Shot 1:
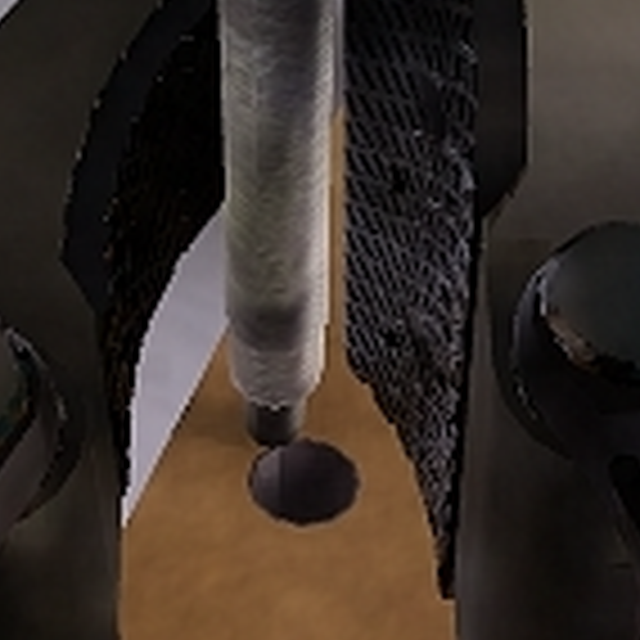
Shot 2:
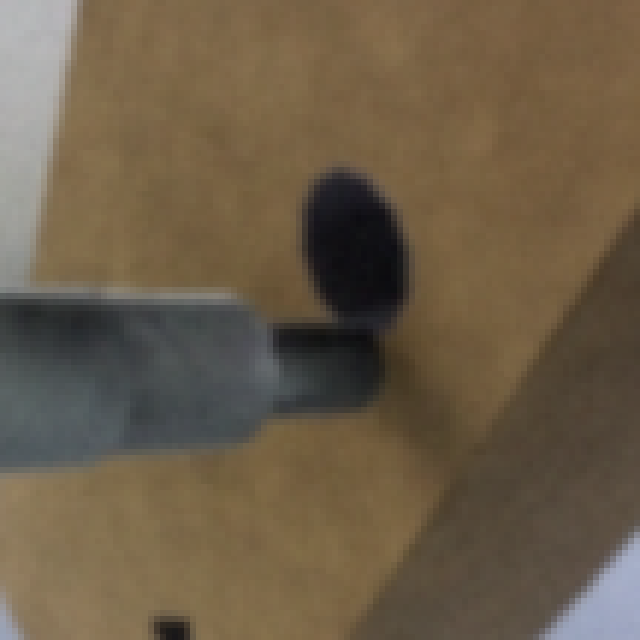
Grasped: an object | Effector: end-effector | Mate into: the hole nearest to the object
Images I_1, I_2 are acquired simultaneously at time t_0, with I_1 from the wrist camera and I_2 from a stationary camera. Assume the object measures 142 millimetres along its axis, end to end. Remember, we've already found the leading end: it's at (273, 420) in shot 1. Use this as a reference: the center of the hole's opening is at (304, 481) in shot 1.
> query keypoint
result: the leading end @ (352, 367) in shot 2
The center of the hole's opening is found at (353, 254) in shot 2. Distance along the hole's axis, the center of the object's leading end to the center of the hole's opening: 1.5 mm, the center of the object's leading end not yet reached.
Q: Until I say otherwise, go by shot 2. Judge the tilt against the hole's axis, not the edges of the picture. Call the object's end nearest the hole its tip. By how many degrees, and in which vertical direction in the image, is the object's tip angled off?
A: 13° down
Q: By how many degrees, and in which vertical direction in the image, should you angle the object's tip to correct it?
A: 13° up
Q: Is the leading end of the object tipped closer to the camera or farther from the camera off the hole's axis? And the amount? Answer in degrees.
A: farther, 11 degrees
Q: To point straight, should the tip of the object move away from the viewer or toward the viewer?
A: toward
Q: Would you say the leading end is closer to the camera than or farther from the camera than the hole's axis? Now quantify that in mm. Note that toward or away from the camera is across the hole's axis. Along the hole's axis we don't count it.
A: farther, 1.8 mm
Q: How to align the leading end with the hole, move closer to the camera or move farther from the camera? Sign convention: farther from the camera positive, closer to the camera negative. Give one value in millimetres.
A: -1.8
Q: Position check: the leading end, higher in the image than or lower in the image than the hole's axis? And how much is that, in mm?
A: lower, 6.9 mm
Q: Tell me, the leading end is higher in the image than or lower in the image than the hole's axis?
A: lower
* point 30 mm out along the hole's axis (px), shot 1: (308, 233)
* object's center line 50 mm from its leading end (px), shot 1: (281, 106)
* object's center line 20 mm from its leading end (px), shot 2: (92, 375)
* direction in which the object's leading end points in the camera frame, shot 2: [0.80, -0.03, 0.60]
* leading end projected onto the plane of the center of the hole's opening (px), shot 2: (369, 361)
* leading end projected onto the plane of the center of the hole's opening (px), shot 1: (273, 431)
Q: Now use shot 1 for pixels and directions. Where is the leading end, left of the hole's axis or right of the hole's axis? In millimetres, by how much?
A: left, 3.1 mm
